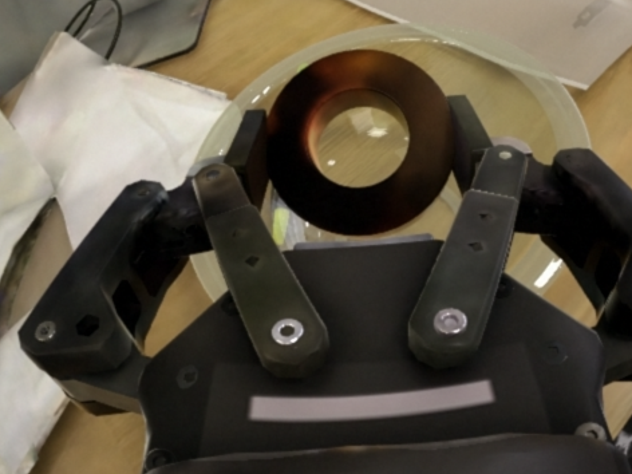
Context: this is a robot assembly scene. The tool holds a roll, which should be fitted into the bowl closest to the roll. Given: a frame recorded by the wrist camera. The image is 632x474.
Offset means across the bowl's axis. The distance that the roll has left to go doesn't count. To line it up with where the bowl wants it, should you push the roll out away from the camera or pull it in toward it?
Push out

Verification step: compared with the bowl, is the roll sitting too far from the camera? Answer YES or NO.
NO

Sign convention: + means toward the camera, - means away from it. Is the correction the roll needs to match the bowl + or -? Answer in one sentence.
The correction is -.

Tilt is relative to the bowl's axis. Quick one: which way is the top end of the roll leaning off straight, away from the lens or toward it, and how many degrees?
Toward the lens, 25°

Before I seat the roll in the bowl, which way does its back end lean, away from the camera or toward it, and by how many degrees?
Toward the camera, by 25 degrees.

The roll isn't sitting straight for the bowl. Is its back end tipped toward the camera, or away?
Toward

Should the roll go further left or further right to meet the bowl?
right

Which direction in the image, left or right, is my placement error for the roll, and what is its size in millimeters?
Left, 5.7 mm
